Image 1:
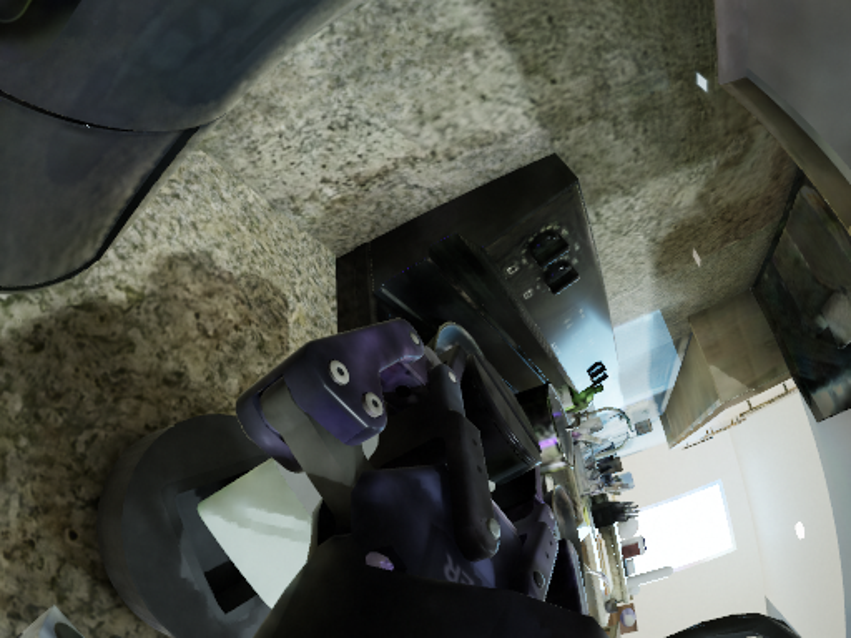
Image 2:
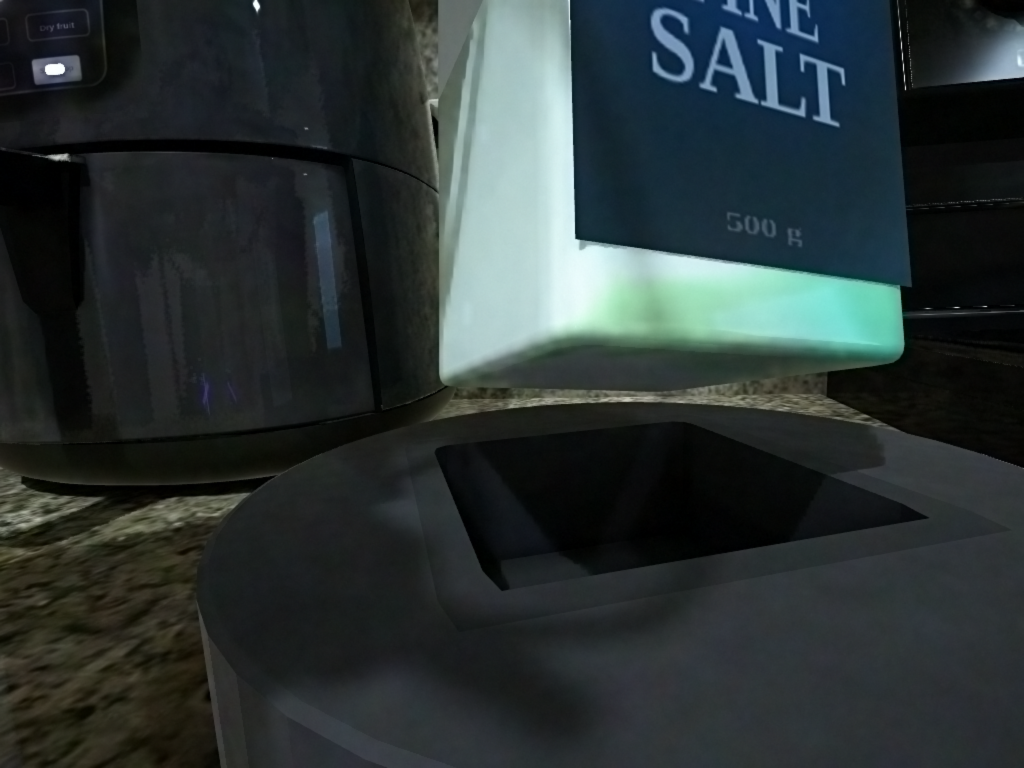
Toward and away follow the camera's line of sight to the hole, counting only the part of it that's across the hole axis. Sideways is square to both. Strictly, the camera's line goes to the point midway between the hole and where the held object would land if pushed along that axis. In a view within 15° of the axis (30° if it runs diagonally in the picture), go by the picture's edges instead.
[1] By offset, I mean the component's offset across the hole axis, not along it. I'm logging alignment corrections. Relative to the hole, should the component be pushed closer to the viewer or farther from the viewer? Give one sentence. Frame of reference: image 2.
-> It should be pushed closer to the viewer.
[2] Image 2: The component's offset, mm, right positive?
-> 2.6 mm
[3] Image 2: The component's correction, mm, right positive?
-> -2.6 mm
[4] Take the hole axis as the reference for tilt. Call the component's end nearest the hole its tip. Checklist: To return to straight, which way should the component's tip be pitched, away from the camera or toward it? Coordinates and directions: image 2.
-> The tip should be pitched 15° away from the camera.
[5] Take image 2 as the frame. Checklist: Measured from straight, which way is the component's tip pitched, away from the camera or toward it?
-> The tip is pitched 15° toward the camera.
